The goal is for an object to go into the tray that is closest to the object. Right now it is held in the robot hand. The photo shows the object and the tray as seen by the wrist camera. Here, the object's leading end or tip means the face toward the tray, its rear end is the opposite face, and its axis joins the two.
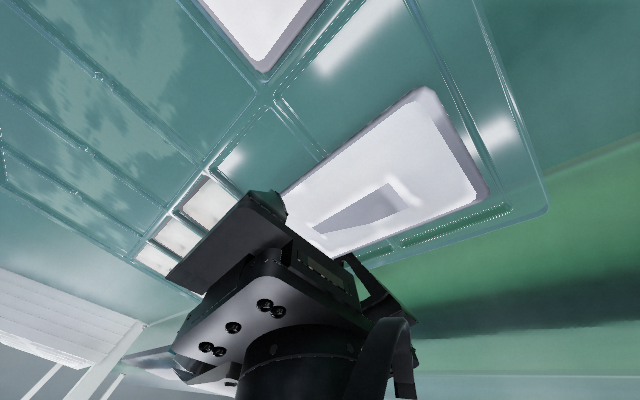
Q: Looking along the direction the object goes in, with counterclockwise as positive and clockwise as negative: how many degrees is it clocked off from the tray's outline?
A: 2°
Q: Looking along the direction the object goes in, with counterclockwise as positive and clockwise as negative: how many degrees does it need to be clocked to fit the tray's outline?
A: -2°
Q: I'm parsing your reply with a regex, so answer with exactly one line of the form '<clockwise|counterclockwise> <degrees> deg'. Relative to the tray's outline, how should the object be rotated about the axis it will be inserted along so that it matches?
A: clockwise 2 deg
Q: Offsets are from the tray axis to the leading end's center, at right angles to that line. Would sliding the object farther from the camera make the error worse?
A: Yes
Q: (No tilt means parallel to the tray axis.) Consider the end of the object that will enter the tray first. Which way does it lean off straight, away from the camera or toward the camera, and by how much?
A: Toward the camera, 4°
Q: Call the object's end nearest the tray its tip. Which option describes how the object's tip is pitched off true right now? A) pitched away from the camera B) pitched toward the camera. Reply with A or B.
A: B
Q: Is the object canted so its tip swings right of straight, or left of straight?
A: Left
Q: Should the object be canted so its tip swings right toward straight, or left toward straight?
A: Right
